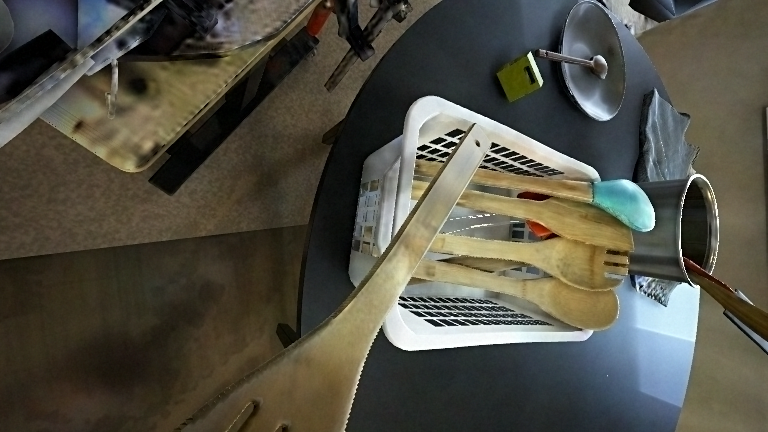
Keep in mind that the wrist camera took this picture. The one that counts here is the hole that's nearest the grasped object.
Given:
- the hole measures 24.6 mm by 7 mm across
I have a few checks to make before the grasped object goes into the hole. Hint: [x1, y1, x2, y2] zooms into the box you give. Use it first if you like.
[420, 10, 600, 190]
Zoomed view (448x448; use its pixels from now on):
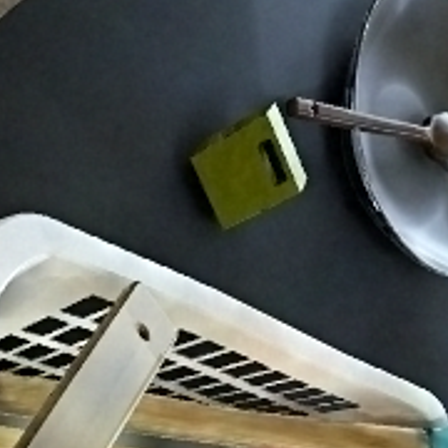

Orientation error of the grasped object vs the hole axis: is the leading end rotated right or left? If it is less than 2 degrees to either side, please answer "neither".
Right

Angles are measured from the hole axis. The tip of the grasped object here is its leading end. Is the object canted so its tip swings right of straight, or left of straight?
Right

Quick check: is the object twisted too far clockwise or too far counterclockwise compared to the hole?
counterclockwise

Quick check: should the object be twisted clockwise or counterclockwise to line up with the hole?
clockwise

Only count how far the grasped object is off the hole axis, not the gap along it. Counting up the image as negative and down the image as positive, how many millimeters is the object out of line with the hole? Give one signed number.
-2 mm

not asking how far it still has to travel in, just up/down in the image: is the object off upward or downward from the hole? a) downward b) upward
b

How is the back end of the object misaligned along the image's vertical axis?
Tilted down

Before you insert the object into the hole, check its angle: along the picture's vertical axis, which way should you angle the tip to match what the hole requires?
Down
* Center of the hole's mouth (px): (272, 162)
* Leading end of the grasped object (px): (153, 310)
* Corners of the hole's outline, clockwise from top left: (256, 144), (270, 137), (288, 180), (274, 187)
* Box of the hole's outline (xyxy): [256, 137, 288, 187]
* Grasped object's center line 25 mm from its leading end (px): (129, 344)
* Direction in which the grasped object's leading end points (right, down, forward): [0.50, -0.59, 0.63]
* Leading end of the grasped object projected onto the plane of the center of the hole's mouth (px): (252, 155)
